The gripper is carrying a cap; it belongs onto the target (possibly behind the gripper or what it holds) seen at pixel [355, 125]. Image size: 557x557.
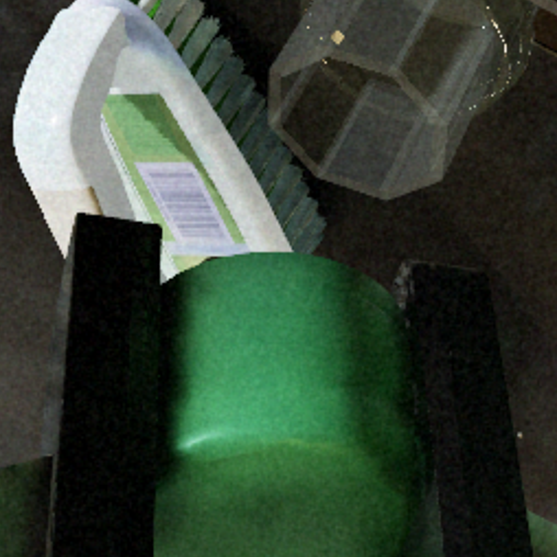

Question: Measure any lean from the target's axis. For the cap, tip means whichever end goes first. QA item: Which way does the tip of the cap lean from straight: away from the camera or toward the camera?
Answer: The tip leans 8° away from the camera.
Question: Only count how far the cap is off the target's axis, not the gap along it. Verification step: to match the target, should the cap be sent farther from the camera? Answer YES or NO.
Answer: NO
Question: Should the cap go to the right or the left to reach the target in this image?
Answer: The left
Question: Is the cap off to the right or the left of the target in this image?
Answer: The right
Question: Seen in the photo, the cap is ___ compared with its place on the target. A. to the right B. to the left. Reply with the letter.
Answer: A
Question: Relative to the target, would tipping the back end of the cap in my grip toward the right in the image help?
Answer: No
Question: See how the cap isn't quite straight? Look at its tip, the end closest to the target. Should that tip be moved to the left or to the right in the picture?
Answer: Right
